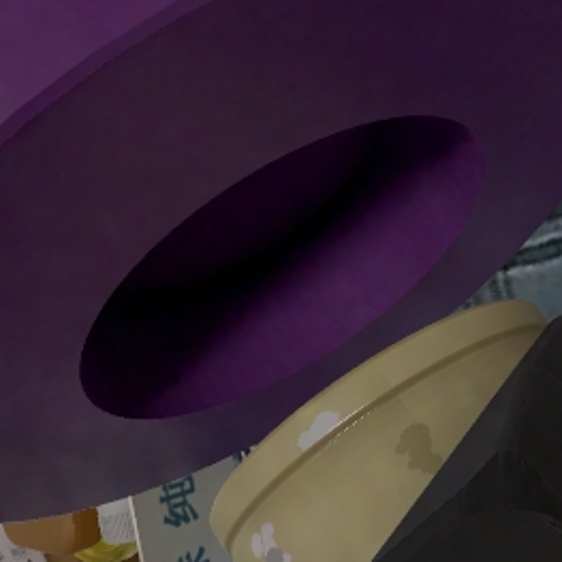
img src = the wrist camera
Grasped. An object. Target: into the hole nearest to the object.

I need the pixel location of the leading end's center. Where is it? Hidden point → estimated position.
[378, 417]

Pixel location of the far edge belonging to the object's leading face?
[400, 449]

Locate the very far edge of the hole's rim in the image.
[339, 345]

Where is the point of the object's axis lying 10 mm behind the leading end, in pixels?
[408, 462]

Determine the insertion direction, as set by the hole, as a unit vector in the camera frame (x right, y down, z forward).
[-0.55, -0.77, 0.32]

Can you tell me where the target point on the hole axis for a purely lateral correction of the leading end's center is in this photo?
[369, 389]

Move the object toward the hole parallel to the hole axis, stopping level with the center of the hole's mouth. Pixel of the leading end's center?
[315, 322]

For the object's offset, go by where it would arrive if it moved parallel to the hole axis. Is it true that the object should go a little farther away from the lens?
No

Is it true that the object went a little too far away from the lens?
Yes

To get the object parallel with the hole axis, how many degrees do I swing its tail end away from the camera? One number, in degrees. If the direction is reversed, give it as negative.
0.1

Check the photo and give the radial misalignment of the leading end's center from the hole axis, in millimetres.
19.7 mm
